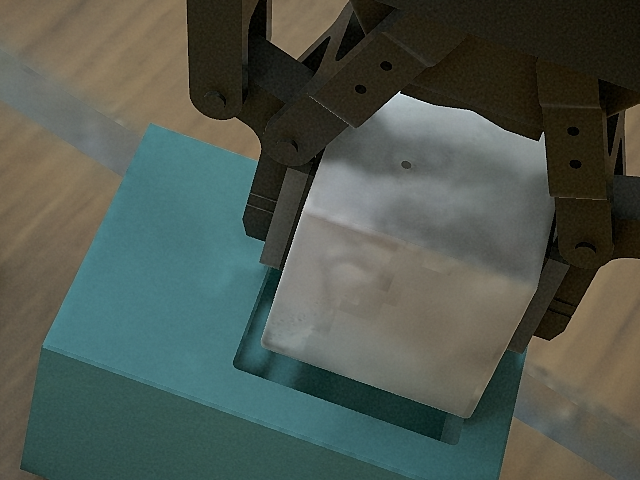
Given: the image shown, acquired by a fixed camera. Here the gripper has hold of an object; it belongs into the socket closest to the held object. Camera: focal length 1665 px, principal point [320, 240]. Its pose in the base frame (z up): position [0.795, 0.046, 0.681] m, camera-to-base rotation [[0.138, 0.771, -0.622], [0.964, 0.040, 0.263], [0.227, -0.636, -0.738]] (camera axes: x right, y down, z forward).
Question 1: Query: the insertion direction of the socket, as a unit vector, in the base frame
[0.00, 0.00, -1.00]
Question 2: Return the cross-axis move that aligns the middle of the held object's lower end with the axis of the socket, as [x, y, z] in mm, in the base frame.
[2.9, -4.2, 0.0]
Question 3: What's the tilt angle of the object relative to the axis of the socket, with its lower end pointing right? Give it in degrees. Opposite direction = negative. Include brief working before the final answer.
Lower end at [388, 303]
50 mm back along its center line: [441, 173]
If it were straight, that would be at [444, 171]
The difference has a component of 1.7 px left
At about 4.37 px/mm, that's 1.7 / 4.37 = 0.4 mm
Its top leans asin(0.4 / 50) = 0° that way
Answer: 0
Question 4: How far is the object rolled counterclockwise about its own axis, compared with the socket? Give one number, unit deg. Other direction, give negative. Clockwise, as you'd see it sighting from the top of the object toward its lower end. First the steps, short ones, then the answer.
Across its lower end, its midline runs from [287, 268] to [489, 338]
Matched to the socket, that would run from [287, 268] to [489, 338]
So it's rolled about 0°
Answer: 0
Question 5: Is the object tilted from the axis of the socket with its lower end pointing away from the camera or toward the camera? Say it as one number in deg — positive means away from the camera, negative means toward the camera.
1
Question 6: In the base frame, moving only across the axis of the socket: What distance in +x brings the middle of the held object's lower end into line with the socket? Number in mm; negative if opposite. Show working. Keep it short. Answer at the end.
Move right ≈ -2.5 mm, along [0.46, 0.89, 0.00]
Move away from the camera ≈ -4.5 mm, along [-0.89, 0.46, 0.00]
x: -2.5 × 0.46 + -4.5 × -0.89 = 2.9 mm
Answer: 2.9
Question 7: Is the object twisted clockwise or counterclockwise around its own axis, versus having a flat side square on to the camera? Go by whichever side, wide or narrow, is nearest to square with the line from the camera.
counterclockwise
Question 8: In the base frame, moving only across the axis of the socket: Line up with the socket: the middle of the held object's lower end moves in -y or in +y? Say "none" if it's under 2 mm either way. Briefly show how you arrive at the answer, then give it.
Move right ≈ -2.5 mm, along [0.46, 0.89, 0.00]
Move away from the camera ≈ -4.5 mm, along [-0.89, 0.46, 0.00]
y: -2.5 × 0.89 + -4.5 × 0.46 = -4.3 mm
Answer: -y
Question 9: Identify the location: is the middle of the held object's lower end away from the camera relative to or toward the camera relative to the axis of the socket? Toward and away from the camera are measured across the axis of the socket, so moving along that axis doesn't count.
away
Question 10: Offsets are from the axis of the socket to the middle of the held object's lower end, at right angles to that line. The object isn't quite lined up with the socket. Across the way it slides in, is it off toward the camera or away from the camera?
away
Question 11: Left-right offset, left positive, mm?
-2.5 mm
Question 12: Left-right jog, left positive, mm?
2.5 mm
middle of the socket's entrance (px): [371, 319]
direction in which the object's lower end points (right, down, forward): [-0.21, 0.62, 0.75]
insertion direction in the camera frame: [-0.23, 0.64, 0.74]
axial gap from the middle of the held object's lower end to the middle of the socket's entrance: 3.2 mm
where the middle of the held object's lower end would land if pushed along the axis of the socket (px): [385, 311]
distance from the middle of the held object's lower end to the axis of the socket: 5.1 mm
